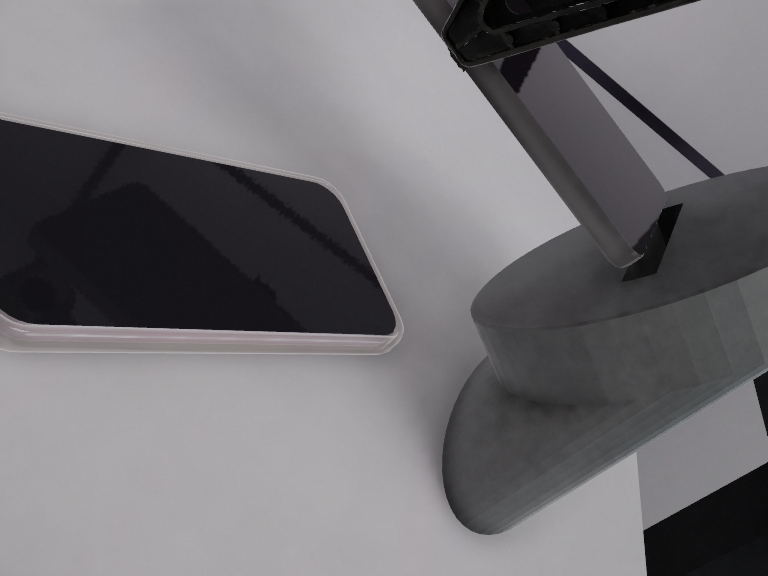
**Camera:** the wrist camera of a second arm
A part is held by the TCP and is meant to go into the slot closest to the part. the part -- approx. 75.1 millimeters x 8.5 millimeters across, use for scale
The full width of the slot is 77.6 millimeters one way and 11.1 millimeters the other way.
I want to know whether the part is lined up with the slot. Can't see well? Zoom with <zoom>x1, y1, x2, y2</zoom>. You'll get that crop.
<zoom>338, 0, 768, 430</zoom>
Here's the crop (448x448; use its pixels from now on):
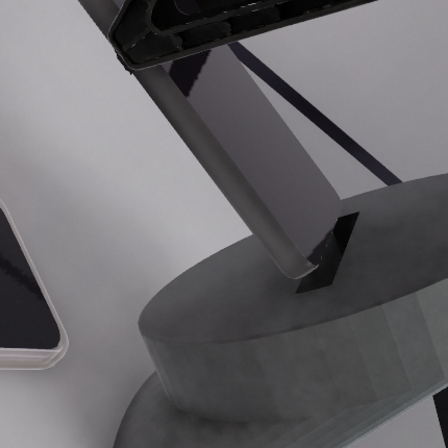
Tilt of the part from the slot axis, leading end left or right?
Right
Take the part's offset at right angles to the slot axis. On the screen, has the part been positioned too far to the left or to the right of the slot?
It has been positioned too far to the left.
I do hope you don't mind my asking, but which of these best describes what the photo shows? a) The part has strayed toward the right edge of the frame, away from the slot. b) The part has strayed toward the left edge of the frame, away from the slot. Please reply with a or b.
b
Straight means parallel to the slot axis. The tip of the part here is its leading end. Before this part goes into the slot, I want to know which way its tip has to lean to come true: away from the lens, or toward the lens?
Away from the lens
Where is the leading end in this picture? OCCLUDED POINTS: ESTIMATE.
[321, 242]
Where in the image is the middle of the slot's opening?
[330, 248]
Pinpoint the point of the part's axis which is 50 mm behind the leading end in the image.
[230, 119]
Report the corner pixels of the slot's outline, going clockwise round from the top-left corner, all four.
[329, 220], [360, 211], [331, 285], [294, 295]
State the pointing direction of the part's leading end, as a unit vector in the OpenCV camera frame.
[0.61, 0.79, 0.06]
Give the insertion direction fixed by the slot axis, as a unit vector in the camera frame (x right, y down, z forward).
[0.39, 0.90, 0.20]
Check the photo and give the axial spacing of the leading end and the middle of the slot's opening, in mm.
3.0 mm
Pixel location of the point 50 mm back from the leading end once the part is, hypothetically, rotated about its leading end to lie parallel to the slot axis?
[269, 97]
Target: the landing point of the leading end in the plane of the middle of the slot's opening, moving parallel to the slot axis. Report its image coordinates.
[324, 250]
